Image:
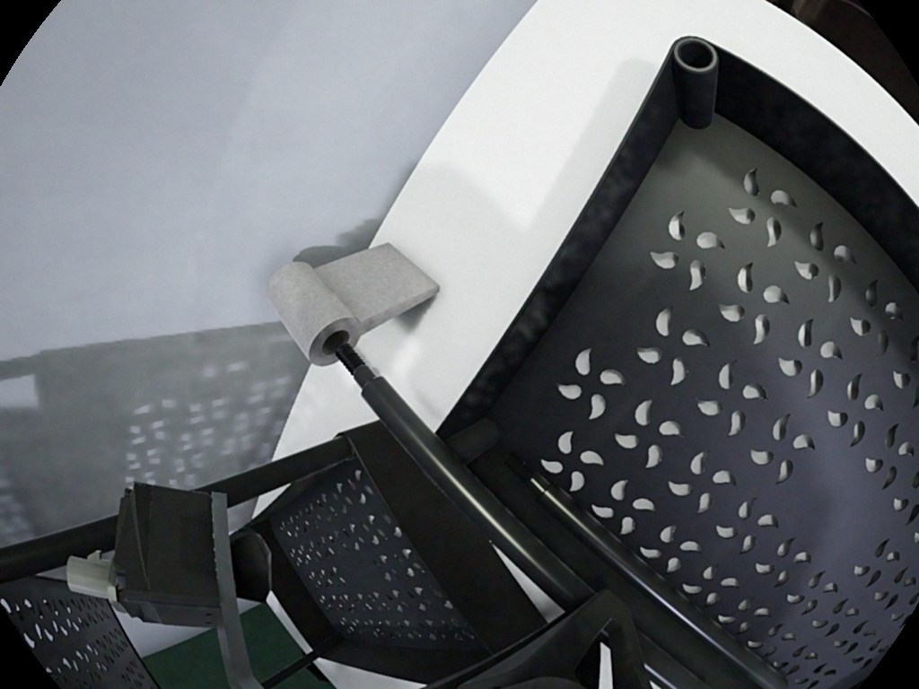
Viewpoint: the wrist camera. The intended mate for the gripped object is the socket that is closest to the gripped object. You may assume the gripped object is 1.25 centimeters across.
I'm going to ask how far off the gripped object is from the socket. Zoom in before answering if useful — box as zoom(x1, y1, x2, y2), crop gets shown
zoom(290, 300, 400, 410)
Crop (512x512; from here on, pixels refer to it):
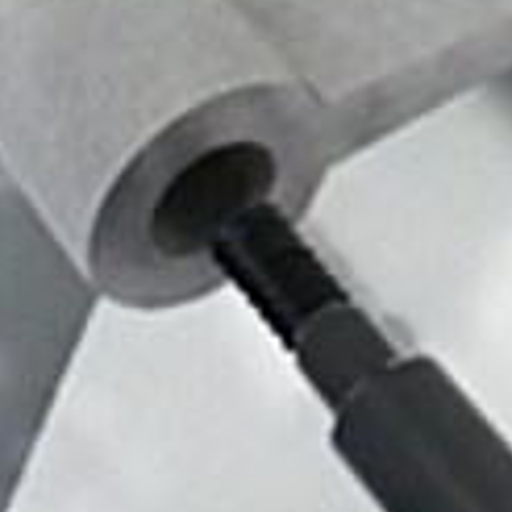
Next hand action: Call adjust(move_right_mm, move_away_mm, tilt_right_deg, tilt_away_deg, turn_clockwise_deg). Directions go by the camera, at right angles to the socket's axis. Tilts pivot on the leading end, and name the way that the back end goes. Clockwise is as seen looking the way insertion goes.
adjust(-0.4, -0.4, 1, 0, 0)
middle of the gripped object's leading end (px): (233, 218)
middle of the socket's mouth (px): (213, 200)
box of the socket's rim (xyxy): [149, 141, 276, 258]
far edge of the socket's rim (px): (240, 232)
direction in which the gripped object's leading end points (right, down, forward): [-0.67, -0.65, 0.36]
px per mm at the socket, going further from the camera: 5.9
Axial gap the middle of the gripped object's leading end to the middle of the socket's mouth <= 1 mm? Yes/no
no
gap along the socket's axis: 2.7 mm
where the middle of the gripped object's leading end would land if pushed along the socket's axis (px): (218, 199)
